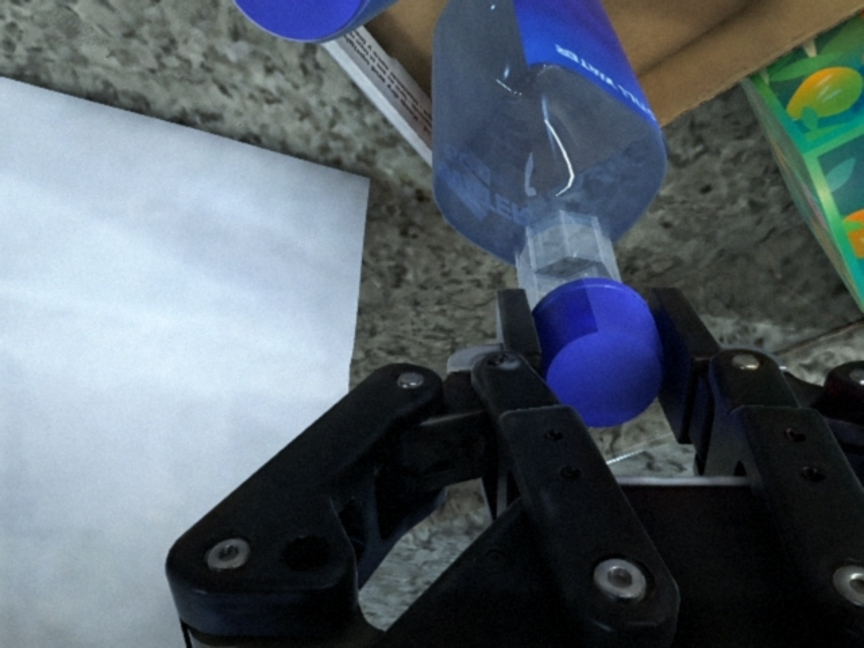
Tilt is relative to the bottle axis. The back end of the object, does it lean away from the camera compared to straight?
No
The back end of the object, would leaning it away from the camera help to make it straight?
Yes
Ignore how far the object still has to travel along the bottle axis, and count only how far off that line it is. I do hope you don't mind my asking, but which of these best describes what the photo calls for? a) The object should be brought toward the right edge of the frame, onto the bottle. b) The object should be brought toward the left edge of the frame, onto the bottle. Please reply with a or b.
b
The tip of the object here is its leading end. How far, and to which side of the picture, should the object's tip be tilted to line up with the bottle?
3° to the right
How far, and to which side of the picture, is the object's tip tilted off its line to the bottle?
3° to the left
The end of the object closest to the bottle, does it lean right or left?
It leans left.
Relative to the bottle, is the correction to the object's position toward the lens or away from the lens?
Toward the lens
